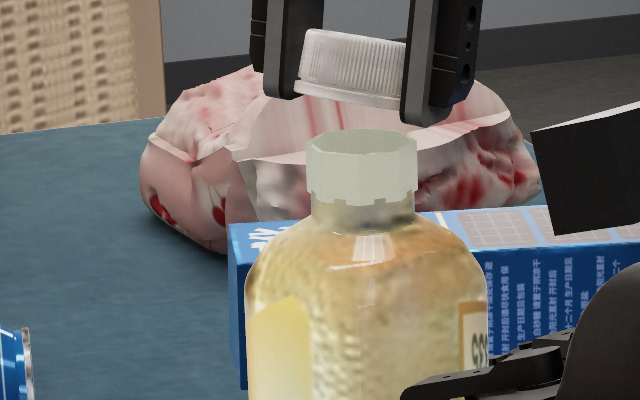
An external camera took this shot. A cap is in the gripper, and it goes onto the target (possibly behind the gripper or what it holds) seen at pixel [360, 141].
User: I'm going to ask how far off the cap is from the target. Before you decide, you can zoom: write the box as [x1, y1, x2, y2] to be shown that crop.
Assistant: [250, 0, 460, 210]
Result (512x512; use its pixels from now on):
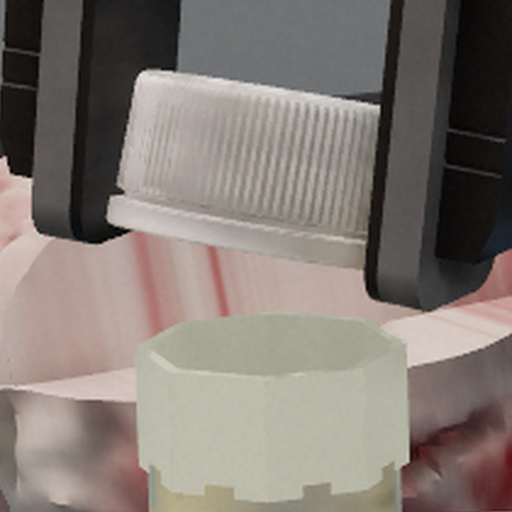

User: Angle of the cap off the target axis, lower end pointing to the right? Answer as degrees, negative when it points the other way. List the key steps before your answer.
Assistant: Lower end at (264, 248)
10 mm back along its center line: (278, 162)
If it were straight, that would be at (261, 163)
The difference has a component of 17.5 px to the right
At about 8.73 px/mm, that's 17.5 / 8.73 = 2.0 mm
Its upper end leans asin(2.0 / 10) = 12° that way, so its lower end points to the left
Answer: -12

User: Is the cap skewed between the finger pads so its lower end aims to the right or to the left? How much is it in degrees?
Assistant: 0°

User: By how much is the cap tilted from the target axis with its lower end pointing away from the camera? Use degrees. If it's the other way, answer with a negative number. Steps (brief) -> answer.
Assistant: If it were straight, the cap would be seen about 76° from end-on
It's seen about 87° from end-on
Its upper end leans 87 - 76 = 11° further from the camera, so its lower end points nearer to the camera
Answer: -11

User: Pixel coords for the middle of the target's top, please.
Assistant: (268, 344)

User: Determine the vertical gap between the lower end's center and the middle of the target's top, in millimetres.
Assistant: 11.5 mm

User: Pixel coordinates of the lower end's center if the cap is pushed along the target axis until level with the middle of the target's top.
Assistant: (267, 344)
